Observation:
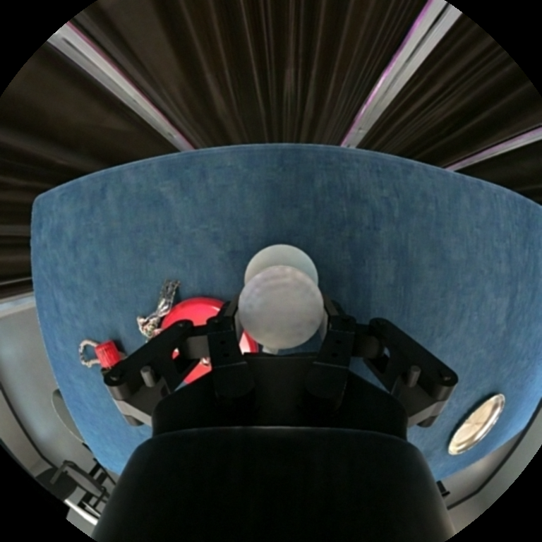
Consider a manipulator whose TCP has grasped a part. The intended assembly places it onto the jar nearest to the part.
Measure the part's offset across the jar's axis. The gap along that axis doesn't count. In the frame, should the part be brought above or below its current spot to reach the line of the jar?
Above
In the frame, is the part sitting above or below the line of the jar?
Below
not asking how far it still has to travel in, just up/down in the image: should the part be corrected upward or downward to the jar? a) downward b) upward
b
